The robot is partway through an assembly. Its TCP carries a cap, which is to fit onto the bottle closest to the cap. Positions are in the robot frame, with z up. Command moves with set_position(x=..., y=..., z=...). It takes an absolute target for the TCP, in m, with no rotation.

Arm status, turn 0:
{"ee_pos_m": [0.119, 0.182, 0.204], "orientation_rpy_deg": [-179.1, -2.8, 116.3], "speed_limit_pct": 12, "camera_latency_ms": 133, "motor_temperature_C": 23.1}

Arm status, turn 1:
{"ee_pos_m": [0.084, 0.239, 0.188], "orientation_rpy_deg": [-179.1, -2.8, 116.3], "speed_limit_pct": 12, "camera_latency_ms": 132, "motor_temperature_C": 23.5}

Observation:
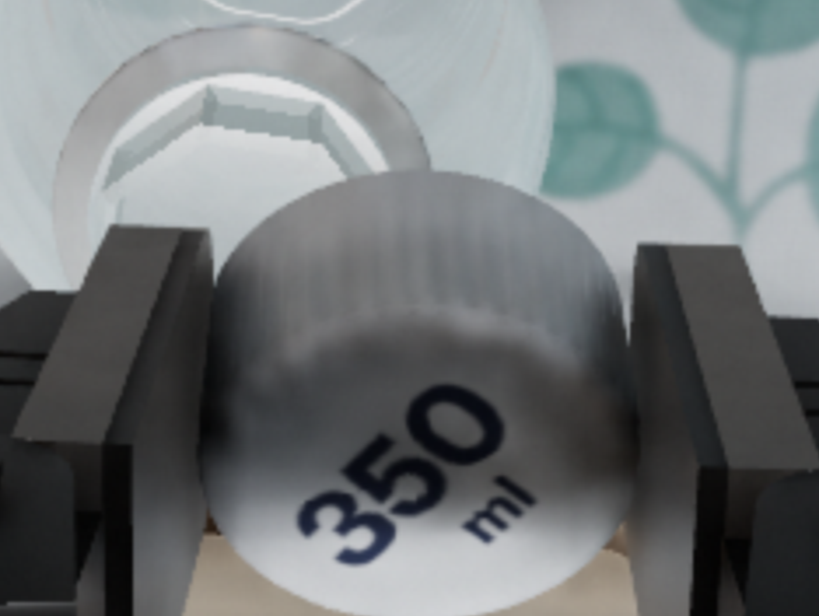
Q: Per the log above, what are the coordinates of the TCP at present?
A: [0.084, 0.239, 0.188]
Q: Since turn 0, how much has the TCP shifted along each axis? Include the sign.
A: [-0.035, 0.057, -0.016]
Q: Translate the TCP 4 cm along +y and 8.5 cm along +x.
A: set_position(x=0.169, y=0.279, z=0.188)
